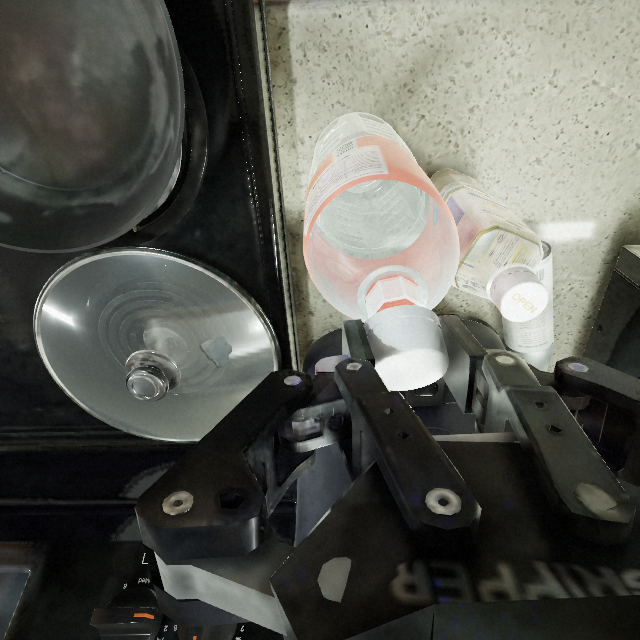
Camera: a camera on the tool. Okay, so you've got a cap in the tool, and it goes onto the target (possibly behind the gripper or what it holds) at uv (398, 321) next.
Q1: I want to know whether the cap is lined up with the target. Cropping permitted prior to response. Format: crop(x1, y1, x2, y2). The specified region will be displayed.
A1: crop(330, 260, 490, 420)
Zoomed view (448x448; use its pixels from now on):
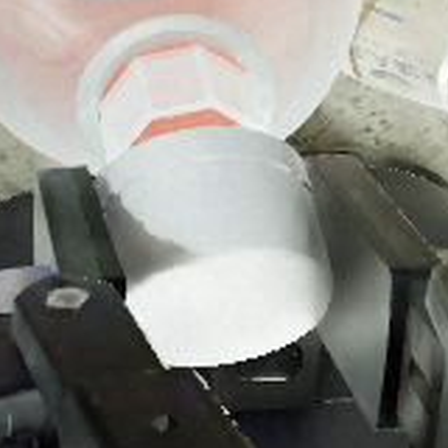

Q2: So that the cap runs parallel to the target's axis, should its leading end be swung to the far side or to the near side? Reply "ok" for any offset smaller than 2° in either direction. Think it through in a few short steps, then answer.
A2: If it were straight, the cap would be seen about 35° from end-on
It's seen about 56° from end-on
Its tail end leans 56 - 35 = 21° to the far side, so its leading end points to the near side
Final answer: Far side

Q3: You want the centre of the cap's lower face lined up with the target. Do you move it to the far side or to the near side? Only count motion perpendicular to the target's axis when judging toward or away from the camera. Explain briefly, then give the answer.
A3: Leading end at [194, 192], target at [191, 173]
Gap along the axis ≈ 9.0 mm
Pushed straight on, it lands at [186, 158]
Its miss has a component of 15.9 px to the near side
Scale that way ≈ 5.57 px/mm
Offset = 15.9 / 5.57 = 2.9 mm
Final answer: Far side

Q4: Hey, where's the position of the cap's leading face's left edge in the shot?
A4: [87, 215]

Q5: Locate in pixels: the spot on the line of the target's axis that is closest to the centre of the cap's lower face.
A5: [200, 207]

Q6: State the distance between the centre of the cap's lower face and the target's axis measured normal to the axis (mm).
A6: 2.9
